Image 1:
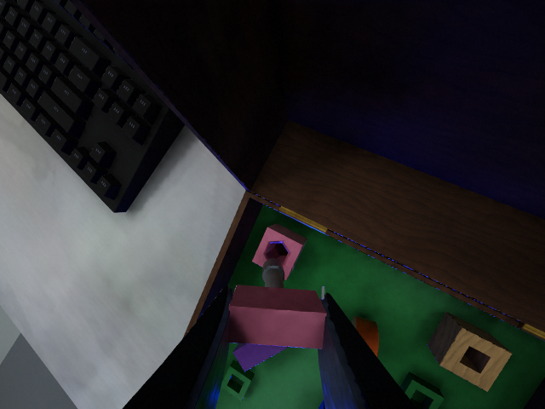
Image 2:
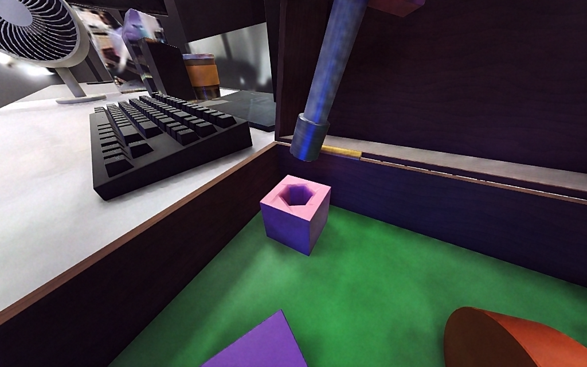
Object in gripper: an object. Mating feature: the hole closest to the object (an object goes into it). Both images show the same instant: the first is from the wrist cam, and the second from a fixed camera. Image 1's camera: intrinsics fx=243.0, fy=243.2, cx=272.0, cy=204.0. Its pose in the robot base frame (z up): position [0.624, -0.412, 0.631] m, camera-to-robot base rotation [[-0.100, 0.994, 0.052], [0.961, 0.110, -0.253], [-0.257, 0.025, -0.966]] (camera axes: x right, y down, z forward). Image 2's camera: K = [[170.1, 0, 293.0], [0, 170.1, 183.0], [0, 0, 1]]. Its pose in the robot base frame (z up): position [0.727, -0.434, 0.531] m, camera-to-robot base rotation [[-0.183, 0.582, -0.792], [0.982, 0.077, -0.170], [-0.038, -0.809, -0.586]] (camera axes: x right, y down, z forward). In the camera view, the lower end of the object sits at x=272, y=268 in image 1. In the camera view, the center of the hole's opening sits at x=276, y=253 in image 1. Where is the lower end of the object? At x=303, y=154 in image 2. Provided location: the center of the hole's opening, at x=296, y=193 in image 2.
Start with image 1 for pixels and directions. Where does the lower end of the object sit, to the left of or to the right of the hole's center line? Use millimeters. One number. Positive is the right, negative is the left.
3.5
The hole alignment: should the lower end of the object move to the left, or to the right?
left
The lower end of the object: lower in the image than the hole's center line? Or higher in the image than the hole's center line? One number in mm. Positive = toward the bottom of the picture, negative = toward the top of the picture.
2.8
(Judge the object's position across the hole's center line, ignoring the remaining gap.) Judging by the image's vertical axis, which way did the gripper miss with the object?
Down
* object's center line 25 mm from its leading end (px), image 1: x=273, y=284
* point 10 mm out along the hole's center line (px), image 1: x=272, y=257
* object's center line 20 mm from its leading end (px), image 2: x=320, y=100
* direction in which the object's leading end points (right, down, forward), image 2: [-0.23, 0.77, 0.59]
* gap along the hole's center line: 22.7 mm
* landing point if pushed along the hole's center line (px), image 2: x=303, y=197
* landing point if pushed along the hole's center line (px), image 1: x=281, y=258
